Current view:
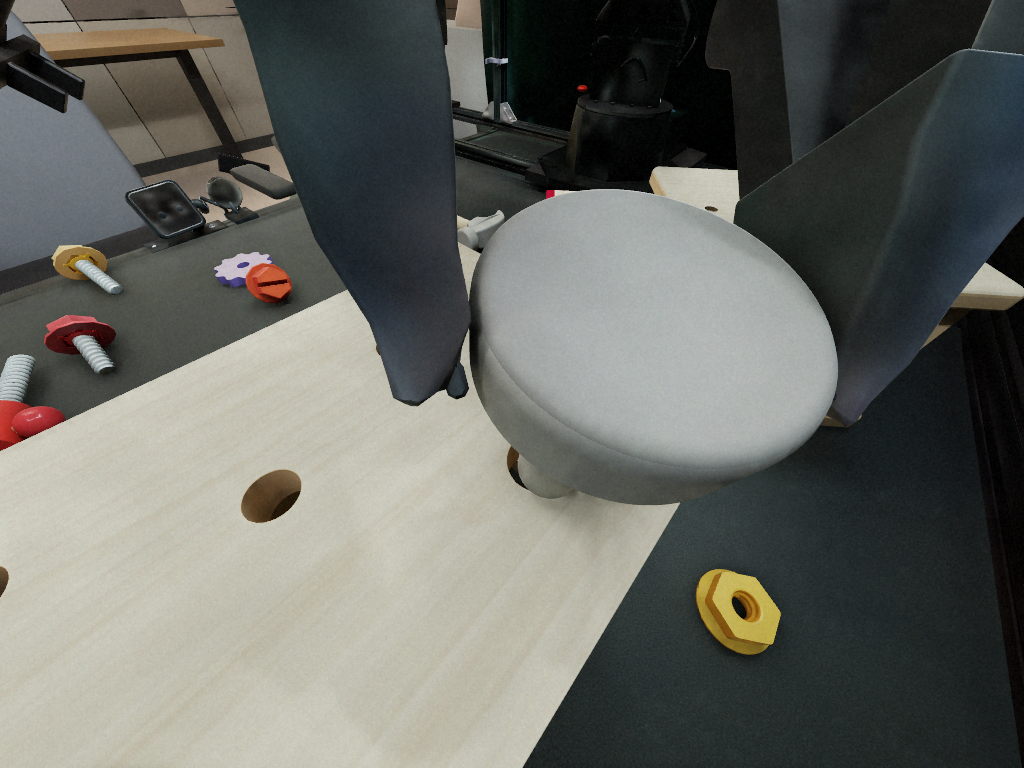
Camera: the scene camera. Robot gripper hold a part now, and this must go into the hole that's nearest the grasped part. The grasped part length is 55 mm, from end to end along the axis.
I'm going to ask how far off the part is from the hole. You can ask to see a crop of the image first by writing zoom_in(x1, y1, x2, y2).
zoom_in(370, 220, 730, 580)
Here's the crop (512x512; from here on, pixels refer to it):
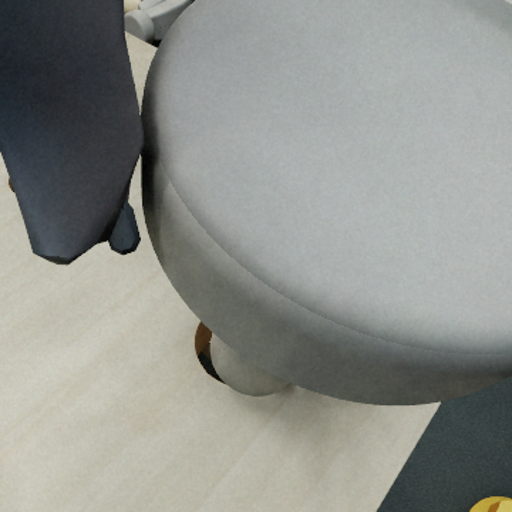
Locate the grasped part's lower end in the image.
(253, 351)
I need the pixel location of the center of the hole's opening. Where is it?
(241, 342)
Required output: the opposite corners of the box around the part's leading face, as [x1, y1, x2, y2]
[209, 309, 297, 397]
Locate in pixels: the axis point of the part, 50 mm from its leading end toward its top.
(374, 150)
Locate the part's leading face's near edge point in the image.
(244, 395)
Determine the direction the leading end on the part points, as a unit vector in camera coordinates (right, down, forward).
[-0.08, 0.50, 0.86]
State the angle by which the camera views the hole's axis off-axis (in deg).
27.7°
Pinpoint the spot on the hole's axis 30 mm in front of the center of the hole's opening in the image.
(261, 227)
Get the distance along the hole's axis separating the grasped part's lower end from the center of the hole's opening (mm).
2.7 mm
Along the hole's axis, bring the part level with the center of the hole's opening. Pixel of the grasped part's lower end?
(252, 358)
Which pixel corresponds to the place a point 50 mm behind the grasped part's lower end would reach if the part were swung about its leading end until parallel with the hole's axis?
(315, 76)
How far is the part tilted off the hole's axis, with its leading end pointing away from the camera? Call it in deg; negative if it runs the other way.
+8.4
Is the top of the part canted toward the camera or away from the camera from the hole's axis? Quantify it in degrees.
toward, 8.4°
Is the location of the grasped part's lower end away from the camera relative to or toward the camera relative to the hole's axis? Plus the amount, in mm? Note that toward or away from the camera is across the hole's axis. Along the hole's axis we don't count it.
toward, 2.5 mm
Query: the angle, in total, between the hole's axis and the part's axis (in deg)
10.2°
